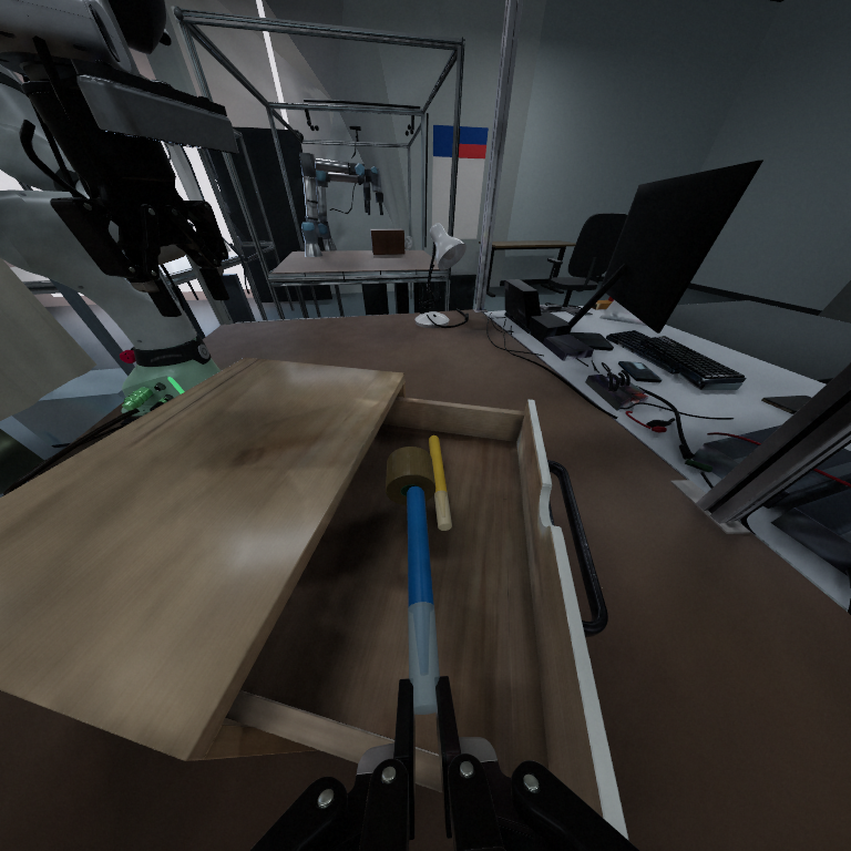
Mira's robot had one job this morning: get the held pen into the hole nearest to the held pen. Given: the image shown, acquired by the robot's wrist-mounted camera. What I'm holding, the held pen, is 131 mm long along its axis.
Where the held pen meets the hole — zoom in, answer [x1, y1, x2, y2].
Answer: [340, 430, 470, 560]
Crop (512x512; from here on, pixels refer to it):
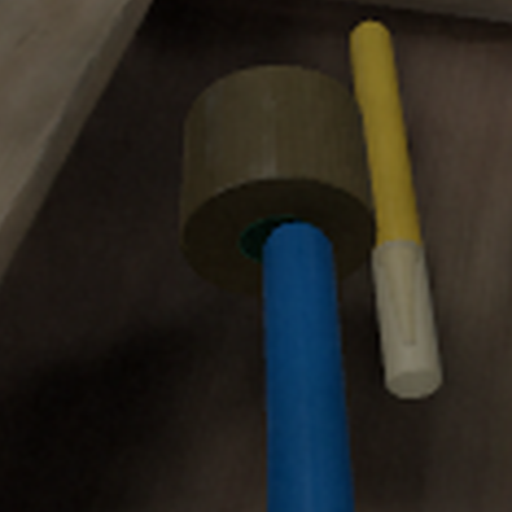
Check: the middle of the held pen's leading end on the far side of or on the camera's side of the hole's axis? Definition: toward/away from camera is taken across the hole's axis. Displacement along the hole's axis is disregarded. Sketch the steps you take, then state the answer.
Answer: Leading end at (296, 240), hole at (279, 241)
Gap along the axis ≈ 9.2 mm
Pushed straight in, it lands at (294, 207)
Its miss has a component of 32.9 px towards the camera
Scale that way ≈ 2.7 px/mm
Offset = 32.9 / 2.7 = 12.2 mm
=> camera's side
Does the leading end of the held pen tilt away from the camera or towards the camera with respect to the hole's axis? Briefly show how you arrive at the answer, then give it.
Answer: If it were straight, the held pen would be seen about 53° from end-on
It's seen about 46° from end-on
Its back end leans 53 - 46 = 7° towards the camera, so its leading end points away from the camera
=> away
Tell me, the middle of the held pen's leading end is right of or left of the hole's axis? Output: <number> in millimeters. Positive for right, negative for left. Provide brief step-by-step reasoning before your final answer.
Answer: Leading end at (296, 240), hole at (279, 241)
Gap along the axis ≈ 9.2 mm
Pushed straight in, it lands at (294, 207)
Its miss has a component of 16.8 px right
Scale that way ≈ 4.34 px/mm
Offset = 16.8 / 4.34 = 3.9 mm
=> 3.9
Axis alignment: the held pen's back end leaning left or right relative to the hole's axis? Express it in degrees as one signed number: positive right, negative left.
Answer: -1
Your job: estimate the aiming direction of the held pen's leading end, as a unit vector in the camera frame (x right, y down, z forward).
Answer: [-0.07, -0.52, 0.85]
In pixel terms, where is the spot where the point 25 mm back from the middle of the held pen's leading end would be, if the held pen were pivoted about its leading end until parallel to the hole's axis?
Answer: (302, 343)
